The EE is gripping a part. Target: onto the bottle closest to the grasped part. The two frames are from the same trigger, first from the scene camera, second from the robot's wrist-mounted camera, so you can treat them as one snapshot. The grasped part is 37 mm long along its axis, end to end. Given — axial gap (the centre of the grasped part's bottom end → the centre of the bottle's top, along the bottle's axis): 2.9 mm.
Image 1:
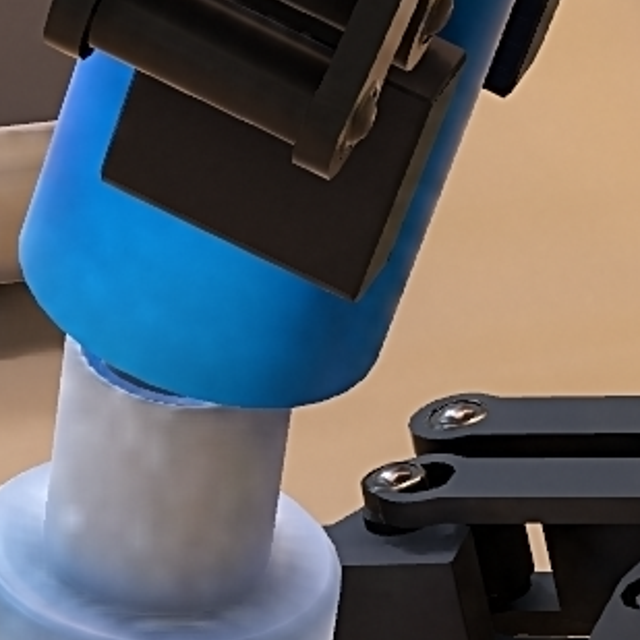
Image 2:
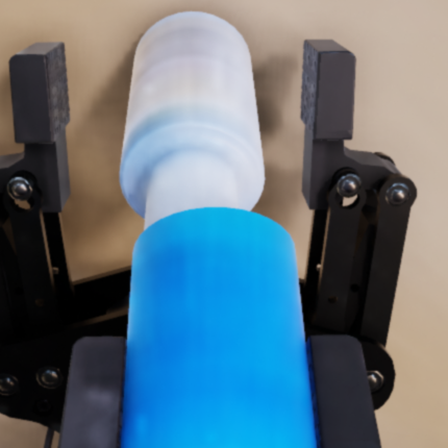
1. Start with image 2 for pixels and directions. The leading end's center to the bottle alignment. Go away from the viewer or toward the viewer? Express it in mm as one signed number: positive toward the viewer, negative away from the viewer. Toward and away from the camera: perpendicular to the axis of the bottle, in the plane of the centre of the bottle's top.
-0.2
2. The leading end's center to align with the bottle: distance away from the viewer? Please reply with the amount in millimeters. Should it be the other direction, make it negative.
+0.2
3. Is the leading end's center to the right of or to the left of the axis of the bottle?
right
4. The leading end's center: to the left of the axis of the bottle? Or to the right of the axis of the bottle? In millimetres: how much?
right, 3.5 mm
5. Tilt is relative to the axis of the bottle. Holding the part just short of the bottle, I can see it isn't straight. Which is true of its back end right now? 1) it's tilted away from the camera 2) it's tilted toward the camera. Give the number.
1
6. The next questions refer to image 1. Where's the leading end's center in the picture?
(201, 289)
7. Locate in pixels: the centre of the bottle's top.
(182, 350)
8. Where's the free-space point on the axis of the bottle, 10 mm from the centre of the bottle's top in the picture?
(198, 224)
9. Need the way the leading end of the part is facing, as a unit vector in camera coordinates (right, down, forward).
[-0.31, 0.78, 0.54]
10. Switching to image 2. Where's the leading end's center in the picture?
(214, 257)
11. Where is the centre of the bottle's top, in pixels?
(192, 245)
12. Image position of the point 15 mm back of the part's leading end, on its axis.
(215, 342)
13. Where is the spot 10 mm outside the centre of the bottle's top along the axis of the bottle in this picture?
(191, 291)
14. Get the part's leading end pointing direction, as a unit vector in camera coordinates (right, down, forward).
[-0.01, -0.80, 0.61]
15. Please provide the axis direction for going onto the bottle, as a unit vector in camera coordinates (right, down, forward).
[-0.01, -0.67, 0.74]
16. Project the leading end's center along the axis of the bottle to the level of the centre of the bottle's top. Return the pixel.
(213, 244)
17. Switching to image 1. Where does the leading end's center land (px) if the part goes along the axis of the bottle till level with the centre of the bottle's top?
(196, 326)
